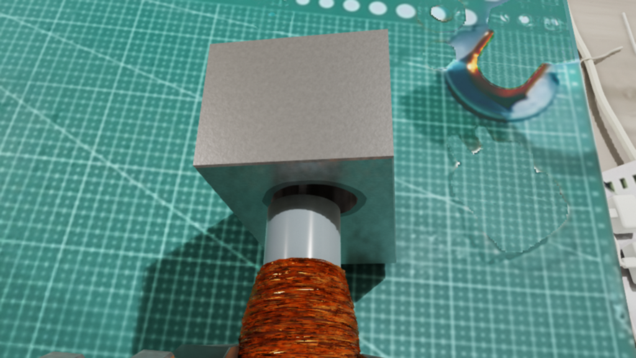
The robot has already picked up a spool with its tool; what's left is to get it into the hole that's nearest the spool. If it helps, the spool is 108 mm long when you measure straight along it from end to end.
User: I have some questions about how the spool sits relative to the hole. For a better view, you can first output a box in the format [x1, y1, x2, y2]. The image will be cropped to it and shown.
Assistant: [130, 88, 400, 358]
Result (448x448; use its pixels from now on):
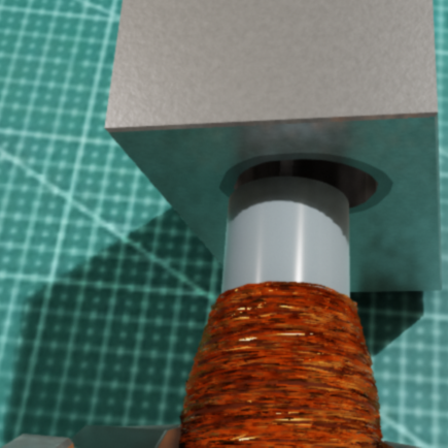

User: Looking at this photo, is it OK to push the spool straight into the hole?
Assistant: Not yet. Tilt the spool's tail end 6° to the far side, pivoting on its leading end. Move the spool 3 mm right. Then push it straight in.
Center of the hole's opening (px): (305, 187)
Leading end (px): (288, 205)
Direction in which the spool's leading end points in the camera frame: [0.02, -0.86, 0.51]
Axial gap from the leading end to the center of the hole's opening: 4 mm
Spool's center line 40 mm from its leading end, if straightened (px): (281, 408)
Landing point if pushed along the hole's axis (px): (289, 186)
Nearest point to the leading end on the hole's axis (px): (305, 206)
